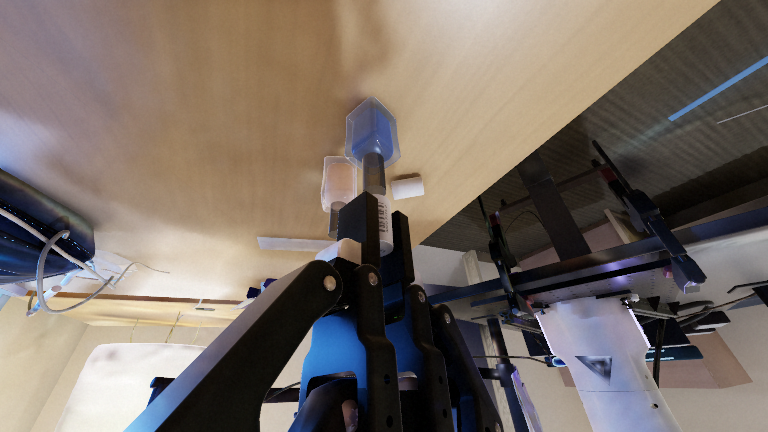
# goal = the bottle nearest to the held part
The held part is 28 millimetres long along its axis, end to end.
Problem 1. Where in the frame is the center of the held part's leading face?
[374, 204]
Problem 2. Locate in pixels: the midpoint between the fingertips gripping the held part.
[372, 213]
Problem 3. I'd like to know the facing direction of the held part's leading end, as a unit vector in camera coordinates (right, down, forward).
[-0.05, -0.80, 0.59]
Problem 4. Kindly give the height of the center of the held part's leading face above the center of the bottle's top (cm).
0.8
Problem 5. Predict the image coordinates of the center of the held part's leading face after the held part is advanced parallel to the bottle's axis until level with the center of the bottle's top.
[374, 192]
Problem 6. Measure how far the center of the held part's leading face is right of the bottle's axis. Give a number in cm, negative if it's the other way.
0.0
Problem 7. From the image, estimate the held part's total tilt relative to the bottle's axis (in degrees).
4
